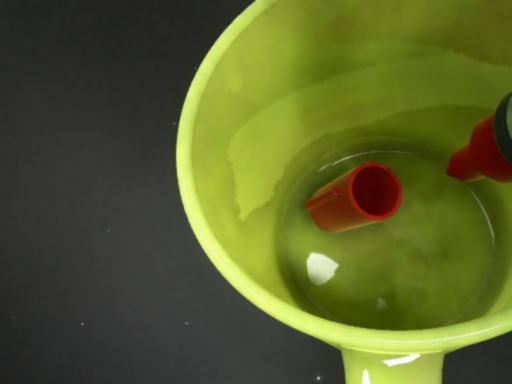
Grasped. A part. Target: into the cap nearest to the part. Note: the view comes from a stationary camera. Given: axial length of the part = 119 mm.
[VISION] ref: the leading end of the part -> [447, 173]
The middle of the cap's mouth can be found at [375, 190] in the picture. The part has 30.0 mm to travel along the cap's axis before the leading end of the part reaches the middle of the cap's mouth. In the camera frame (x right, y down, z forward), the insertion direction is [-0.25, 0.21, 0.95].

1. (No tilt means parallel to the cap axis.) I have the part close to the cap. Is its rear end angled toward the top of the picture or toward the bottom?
Top
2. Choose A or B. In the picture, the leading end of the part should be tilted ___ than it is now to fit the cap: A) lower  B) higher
B
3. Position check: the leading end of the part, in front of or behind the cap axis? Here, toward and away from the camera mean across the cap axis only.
Behind
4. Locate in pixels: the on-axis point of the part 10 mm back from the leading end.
[475, 161]
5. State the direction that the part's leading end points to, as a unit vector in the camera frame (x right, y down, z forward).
[-0.20, 0.22, 0.95]
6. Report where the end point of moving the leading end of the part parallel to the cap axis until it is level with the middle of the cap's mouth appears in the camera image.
[383, 197]
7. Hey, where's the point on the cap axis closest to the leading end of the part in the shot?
[438, 164]
